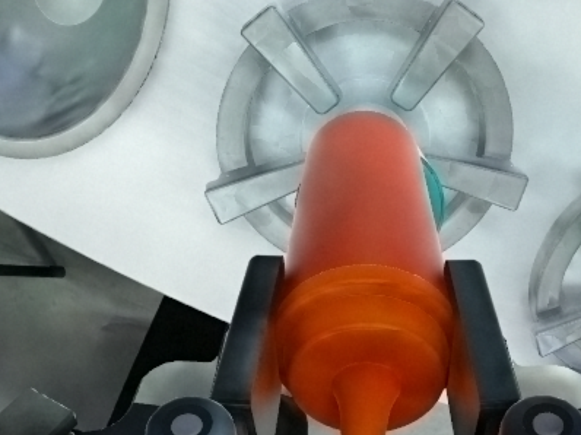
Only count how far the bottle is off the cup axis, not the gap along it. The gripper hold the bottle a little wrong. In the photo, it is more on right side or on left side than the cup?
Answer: Left side

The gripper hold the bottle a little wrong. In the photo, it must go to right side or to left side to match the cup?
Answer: Right side

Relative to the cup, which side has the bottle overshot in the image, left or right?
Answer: Left

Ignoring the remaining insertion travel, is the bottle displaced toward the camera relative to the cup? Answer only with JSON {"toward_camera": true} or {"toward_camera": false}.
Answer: {"toward_camera": true}
